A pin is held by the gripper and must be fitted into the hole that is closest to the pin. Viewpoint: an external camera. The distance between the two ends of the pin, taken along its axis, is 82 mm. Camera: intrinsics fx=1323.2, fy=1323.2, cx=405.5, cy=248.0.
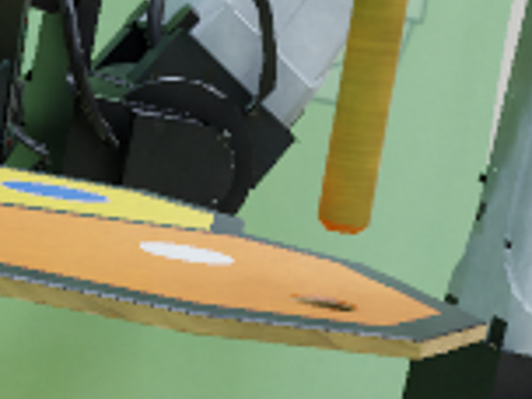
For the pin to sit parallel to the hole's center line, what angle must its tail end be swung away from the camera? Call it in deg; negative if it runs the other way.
0

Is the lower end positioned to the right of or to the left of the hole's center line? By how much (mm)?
0.7 mm right

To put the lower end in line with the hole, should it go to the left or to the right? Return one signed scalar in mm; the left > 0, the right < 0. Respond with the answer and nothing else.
0.7

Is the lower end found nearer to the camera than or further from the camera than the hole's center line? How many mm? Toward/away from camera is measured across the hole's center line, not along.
Unclear from this view: somewhere between 10.0 mm nearer and 3.0 mm further. A closer look or another angle would help.

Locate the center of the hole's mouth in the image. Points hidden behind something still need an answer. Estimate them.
(323,303)

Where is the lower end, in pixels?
(341,231)

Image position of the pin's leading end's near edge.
(341,234)

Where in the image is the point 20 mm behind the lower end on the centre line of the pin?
(364,97)

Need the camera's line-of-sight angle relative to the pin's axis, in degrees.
83

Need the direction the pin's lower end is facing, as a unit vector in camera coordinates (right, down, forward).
[-0.17, 0.98, 0.12]

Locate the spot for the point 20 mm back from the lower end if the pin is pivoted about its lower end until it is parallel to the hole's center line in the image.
(366,98)

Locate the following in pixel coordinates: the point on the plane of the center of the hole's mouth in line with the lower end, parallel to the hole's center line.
(327,305)
